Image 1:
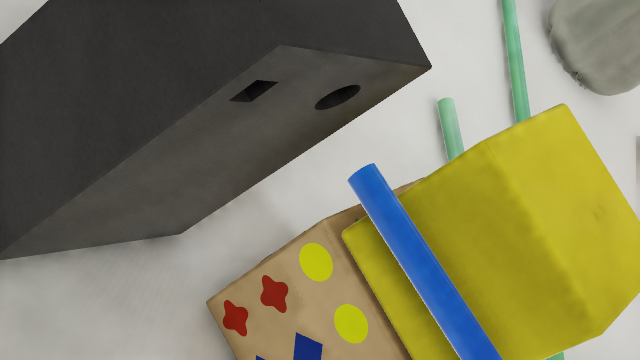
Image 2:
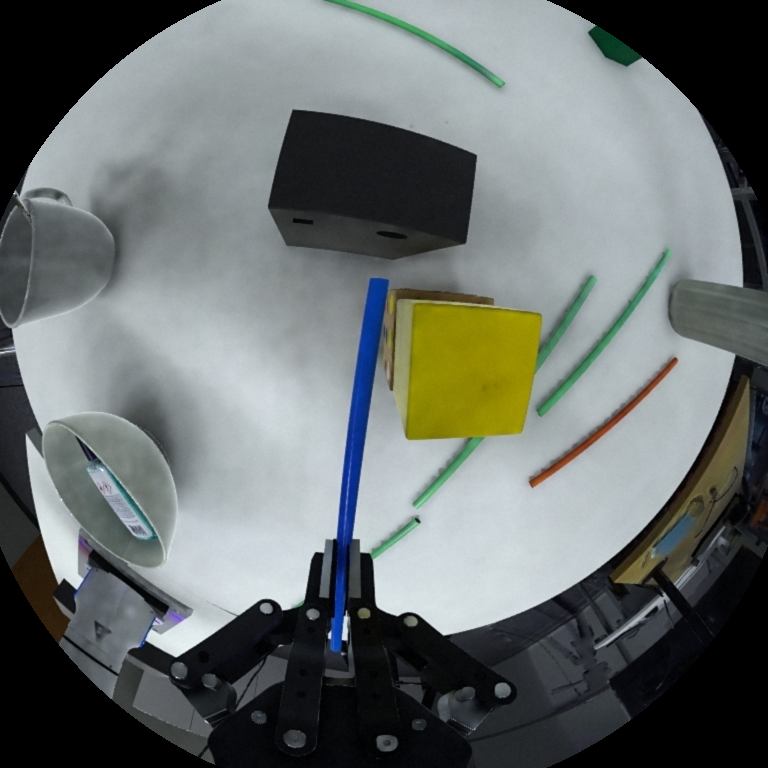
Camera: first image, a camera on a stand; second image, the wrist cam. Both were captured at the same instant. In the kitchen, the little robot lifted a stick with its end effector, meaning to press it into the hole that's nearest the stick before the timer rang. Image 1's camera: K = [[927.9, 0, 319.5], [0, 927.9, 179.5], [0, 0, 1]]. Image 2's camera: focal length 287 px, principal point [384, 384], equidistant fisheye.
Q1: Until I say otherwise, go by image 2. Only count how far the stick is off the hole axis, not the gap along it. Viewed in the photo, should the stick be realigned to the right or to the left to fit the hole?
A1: Right

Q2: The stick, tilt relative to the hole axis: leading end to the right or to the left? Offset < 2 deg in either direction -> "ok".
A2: ok

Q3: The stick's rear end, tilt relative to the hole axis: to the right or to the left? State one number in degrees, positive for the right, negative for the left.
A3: 0

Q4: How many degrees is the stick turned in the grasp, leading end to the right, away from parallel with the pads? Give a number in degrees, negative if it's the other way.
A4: 0

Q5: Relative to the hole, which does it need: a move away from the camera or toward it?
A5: toward

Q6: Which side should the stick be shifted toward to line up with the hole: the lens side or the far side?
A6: the lens side

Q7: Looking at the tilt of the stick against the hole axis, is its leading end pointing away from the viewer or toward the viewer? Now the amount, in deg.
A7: Away, 8 deg

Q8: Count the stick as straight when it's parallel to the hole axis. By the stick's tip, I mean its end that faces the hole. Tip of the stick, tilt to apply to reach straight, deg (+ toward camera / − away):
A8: 8°
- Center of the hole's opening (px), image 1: [337, 97]
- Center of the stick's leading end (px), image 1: [360, 172]
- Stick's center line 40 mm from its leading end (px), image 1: [457, 319]
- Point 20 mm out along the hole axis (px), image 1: [375, 172]
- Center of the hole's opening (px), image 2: [392, 235]
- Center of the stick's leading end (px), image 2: [379, 279]
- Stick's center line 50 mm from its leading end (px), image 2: [362, 400]
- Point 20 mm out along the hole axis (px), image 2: [384, 283]
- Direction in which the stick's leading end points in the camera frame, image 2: [0.14, -0.98, -0.16]
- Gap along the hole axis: 18.5 mm
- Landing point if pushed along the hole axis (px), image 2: [386, 235]
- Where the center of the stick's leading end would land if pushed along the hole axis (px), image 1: [325, 103]

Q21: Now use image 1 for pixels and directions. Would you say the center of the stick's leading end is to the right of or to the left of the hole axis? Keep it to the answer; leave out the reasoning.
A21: Left

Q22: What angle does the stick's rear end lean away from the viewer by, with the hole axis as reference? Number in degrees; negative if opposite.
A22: -5
